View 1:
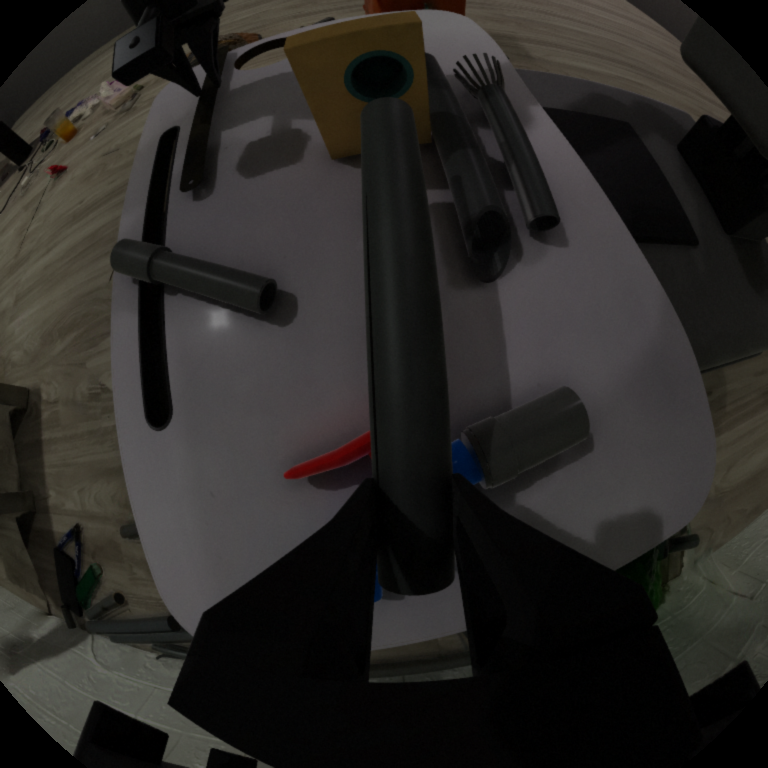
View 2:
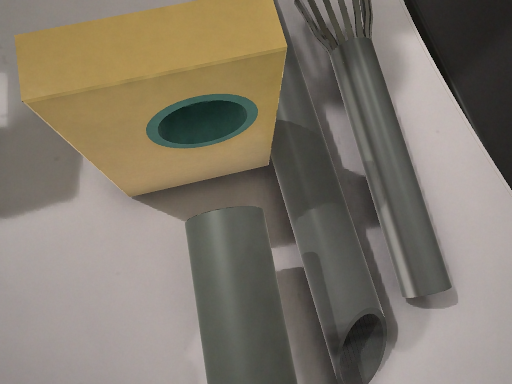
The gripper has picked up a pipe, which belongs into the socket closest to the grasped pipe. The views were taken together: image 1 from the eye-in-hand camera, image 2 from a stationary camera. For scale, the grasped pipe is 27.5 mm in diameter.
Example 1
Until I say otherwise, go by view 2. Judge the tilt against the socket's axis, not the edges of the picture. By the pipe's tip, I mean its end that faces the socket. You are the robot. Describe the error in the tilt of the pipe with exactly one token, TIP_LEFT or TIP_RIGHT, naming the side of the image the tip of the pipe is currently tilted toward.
TIP_RIGHT
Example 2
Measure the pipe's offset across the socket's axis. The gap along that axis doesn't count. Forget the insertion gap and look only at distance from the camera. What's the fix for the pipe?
Move it toward the camera.
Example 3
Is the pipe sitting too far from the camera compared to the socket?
Yes
